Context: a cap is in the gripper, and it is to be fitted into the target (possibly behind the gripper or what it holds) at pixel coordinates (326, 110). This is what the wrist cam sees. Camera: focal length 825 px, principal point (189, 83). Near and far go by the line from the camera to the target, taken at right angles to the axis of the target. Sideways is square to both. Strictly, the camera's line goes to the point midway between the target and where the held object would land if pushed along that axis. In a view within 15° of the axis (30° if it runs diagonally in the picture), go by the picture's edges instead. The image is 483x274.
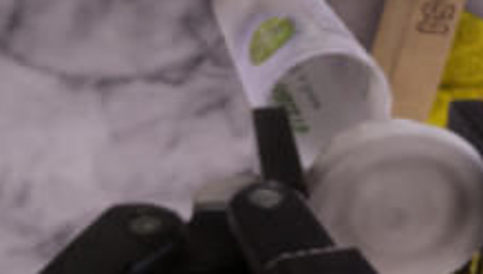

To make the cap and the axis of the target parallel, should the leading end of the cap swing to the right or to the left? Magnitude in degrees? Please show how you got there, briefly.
Leading end at (382, 182)
10 mm back along its center line: (394, 214)
If it were straight, that would be at (400, 212)
The difference has a component of 6.4 px to the left
At about 5.79 px/mm, that's 6.4 / 5.79 = 1.1 mm
Its tail end leans asin(1.1 / 10) = 6° that way, so its leading end points to the right
Answer: left, 6 degrees
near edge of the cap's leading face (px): (350, 127)
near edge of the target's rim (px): (296, 62)
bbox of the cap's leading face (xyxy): [308, 118, 456, 241]
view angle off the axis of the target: 30 degrees
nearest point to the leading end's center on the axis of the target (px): (370, 187)
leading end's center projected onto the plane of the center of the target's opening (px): (335, 106)
